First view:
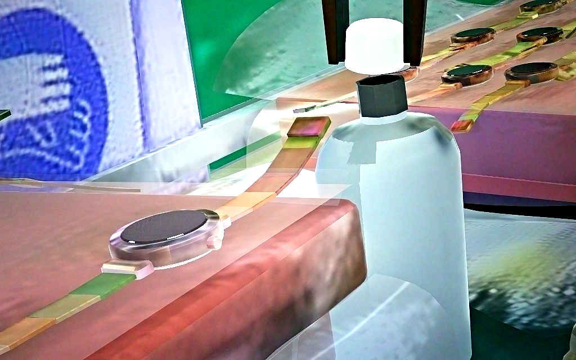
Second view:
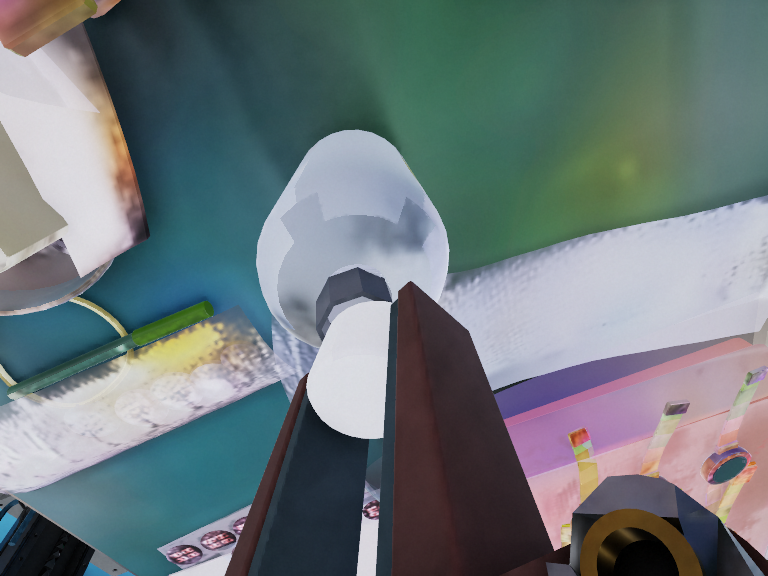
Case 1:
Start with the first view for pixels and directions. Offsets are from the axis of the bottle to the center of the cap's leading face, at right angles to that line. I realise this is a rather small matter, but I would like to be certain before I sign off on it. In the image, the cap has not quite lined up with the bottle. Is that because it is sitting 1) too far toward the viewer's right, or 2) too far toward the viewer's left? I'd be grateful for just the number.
2

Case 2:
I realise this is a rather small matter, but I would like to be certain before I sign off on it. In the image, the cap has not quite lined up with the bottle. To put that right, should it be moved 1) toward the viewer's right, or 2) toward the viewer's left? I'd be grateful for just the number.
1

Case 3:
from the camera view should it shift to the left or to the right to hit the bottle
to the right

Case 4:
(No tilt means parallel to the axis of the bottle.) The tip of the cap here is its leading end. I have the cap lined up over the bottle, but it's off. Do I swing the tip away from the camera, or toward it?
Toward the camera.

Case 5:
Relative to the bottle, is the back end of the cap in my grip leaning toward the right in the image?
Yes

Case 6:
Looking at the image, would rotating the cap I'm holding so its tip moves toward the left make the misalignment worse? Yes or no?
Yes

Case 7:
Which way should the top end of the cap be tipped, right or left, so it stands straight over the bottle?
It should be tipped left.

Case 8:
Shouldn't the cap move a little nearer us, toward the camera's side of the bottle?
Yes
